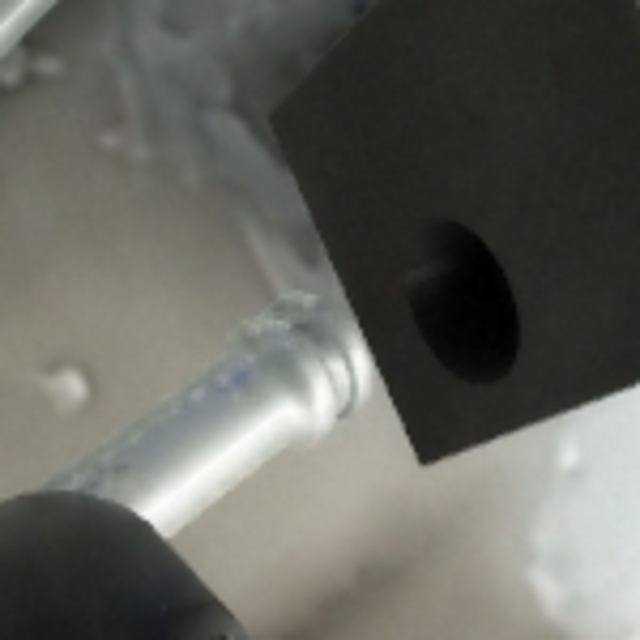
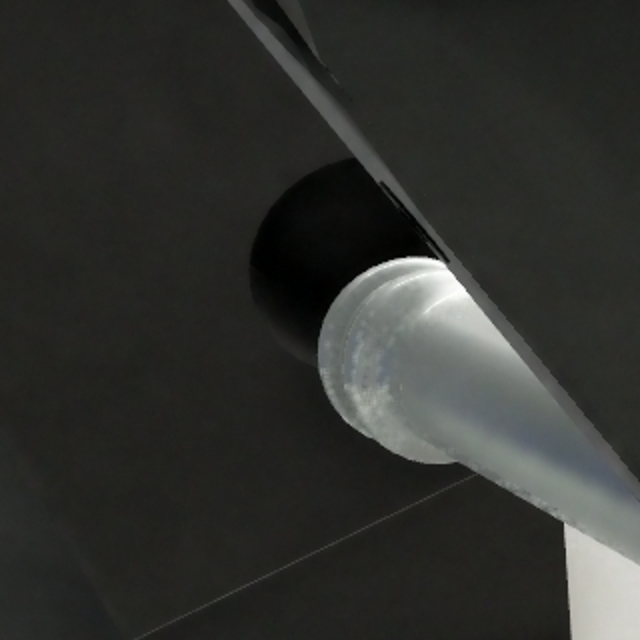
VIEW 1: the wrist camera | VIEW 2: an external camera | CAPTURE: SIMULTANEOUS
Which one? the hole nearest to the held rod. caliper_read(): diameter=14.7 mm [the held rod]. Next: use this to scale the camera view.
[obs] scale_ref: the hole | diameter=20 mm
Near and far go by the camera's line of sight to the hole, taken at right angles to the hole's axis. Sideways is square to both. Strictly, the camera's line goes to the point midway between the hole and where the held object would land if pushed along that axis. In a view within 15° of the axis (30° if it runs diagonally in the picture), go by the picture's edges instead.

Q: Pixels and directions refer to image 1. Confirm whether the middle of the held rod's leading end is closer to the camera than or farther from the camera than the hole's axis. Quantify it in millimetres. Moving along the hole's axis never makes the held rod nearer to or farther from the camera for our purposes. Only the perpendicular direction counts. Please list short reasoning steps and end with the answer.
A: Image 1: leading end at [325, 347], hole at [458, 302]
Image 2: leading end at [403, 347], hole at [365, 267]
Let g be the gap along the axis, d the offset away from image 1's camera, and s the offset downward in image 1
s ≈ -0.4 mm
In image 1 it looks 15.3 mm out along the axis: 0.81 g + 0.58 d = 15.3
In image 2 it looks 7.0 mm out along the axis: 0.37 g + 0.92 d + 0.1 s = 7.0
Solving: g = 18.8 mm, d = 0.1 mm
Answer: 0.1 mm farther

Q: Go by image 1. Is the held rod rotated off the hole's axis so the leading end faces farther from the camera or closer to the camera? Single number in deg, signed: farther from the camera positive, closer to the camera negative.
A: 6

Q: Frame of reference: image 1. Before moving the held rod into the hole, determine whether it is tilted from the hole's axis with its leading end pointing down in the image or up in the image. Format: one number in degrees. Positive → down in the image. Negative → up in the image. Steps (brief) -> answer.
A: Leading end at [325, 347]
20 mm back along its center line: [193, 445]
If it were straight, that would be at [165, 407]
The difference has a component of 45.1 px down in the image
At about 10.08 px/mm, that's 45.1 / 10.08 = 4.5 mm
Its rear end leans asin(4.5 / 20) = 13° that way, so its leading end points up in the image
Answer: -13

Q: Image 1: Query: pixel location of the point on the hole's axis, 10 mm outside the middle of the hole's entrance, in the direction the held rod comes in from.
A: [390, 327]

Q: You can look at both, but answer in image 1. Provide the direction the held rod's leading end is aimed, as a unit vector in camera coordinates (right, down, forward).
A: [0.70, -0.39, 0.60]

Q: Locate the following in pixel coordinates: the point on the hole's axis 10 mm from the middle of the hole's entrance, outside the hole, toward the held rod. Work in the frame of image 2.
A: [386, 307]

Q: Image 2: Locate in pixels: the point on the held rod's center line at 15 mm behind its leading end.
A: [479, 383]

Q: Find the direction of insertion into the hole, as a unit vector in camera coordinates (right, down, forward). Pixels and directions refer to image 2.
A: [0.02, -0.34, 0.94]

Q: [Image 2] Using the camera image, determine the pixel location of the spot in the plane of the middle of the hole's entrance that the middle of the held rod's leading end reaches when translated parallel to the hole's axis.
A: [360, 269]

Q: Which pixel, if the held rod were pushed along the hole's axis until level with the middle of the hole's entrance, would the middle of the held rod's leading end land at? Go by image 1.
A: [457, 298]
